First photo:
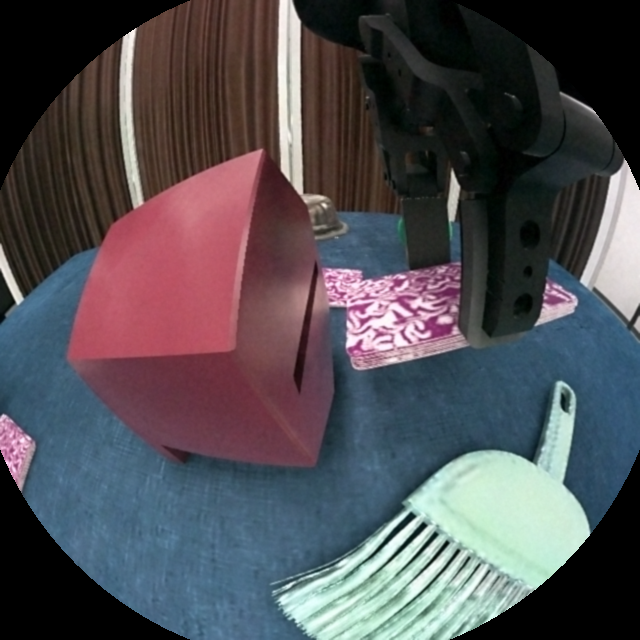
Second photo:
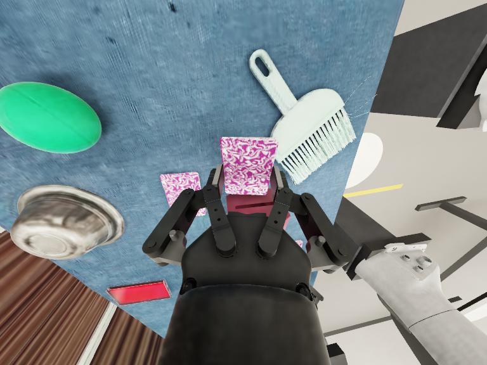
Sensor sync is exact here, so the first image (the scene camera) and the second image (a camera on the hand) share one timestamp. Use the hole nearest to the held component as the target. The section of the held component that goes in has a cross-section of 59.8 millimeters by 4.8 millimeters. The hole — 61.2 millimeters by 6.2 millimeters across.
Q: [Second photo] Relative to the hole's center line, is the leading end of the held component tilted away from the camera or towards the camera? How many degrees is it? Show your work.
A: If it were straight, the held component would be seen about 44° from end-on
It's seen about 38° from end-on
Its rear end leans 44 - 38 = 6° towards the camera, so its leading end points away from the camera
So: 6° away
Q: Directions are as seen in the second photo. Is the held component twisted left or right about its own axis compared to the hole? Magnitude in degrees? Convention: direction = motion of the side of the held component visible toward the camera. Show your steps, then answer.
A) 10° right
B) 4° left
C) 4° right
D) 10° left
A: Across its leading end, its midline runs from [226, 193] to [265, 193]
Matched to the hole, that would run from [226, 195] to [265, 191]
So it's rolled about 10° left
So: D
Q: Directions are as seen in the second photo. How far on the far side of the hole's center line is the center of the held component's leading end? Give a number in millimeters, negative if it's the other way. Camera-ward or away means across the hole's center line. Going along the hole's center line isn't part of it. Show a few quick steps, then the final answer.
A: The second photo: leading end at [246, 193], hole at [256, 205]
The first photo: leading end at [347, 316], hole at [309, 306]
Let g be the gap along the axis, d the offset away from the second photo's camera, and s the offset to the right in the second photo
s ≈ -16.2 mm
In the second photo it looks 14.3 mm out along the axis: 0.64 g + 0.77 d + 0.05 s = 14.3
In the first photo it looks 13.9 mm out along the axis: 0.98 g + 0.07 d - 0.2 s = 13.9
Solving: g = 10.1 mm, d = 11.3 mm
So: 11.3
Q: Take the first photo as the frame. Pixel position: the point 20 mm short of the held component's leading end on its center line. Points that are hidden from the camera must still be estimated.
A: [397, 305]
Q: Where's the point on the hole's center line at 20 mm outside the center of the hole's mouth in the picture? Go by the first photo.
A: [373, 298]
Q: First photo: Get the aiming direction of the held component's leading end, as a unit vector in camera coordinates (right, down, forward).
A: [-0.95, 0.20, 0.22]
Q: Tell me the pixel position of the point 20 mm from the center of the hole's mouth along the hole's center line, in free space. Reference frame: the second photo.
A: [257, 195]
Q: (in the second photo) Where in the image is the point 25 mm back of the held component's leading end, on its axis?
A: [246, 181]
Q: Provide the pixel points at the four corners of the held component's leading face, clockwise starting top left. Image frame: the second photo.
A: [227, 191], [265, 192], [266, 195], [227, 194]
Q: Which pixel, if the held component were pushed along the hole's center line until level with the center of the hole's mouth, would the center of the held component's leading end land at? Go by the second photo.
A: [246, 198]
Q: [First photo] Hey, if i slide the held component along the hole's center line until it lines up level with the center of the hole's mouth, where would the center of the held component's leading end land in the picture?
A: [321, 319]
